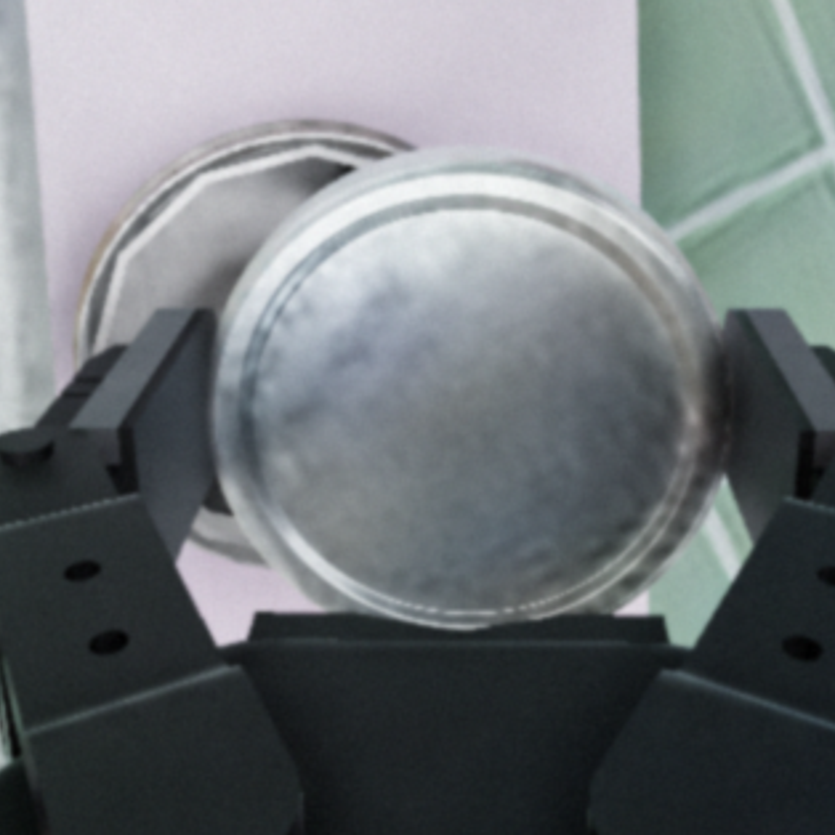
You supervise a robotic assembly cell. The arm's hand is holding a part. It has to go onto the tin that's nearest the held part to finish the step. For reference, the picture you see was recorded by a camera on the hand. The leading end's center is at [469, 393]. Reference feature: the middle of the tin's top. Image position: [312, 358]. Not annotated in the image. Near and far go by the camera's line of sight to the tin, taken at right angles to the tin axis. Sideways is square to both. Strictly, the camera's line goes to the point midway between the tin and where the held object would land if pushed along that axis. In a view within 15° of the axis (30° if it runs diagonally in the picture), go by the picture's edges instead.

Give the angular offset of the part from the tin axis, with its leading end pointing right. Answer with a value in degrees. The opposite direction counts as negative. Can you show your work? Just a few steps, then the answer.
Leading end at [469, 393]
10 mm back along its center line: [468, 423]
If it were straight, that would be at [487, 418]
The difference has a component of 19.0 px left
At about 8.07 px/mm, that's 19.0 / 8.07 = 2.4 mm
Its back end leans asin(2.4 / 10) = 14° that way, so its leading end points right
So: 14
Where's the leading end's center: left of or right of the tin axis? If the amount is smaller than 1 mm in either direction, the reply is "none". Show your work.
Leading end at [469, 393], tin at [312, 358]
Gap along the axis ≈ 15.3 mm
Pushed straight on, it lands at [446, 361]
Its miss has a component of 117.5 px right
Scale that way ≈ 7.03 px/mm
Offset = 117.5 / 7.03 = 16.7 mm
So: Right
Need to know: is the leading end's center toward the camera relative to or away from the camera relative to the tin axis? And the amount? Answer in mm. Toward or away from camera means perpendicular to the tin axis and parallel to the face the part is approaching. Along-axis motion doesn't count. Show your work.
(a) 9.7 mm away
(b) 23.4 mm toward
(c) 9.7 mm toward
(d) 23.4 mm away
Leading end at [469, 393], tin at [312, 358]
Gap along the axis ≈ 15.3 mm
Pushed straight on, it lands at [446, 361]
Its miss has a component of 64.7 px away from the camera
Scale that way ≈ 6.65 px/mm
Offset = 64.7 / 6.65 = 9.7 mm
So: a
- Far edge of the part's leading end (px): [570, 601]
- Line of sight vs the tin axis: 17°
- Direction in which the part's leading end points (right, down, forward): [0.02, -0.23, 0.97]
